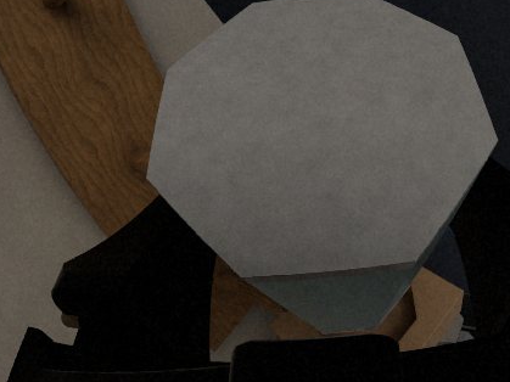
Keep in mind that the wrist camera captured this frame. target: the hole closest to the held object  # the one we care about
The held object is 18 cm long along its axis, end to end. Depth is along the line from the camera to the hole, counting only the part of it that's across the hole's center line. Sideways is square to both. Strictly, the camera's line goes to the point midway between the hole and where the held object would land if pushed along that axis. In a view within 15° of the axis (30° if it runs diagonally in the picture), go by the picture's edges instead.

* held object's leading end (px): (344, 271)
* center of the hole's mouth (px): (364, 308)
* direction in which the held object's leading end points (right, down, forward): [0.08, 0.56, 0.82]
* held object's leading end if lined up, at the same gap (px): (343, 271)
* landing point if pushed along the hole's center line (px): (365, 308)
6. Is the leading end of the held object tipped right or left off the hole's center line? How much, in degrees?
4° left
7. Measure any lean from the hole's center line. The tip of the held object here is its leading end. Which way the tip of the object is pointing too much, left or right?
It points too much to the left.
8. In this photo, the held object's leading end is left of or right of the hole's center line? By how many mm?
0.3 mm right
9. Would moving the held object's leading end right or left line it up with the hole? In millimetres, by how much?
0.3 mm left
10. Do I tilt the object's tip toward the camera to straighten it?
Yes.
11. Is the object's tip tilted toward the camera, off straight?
No.
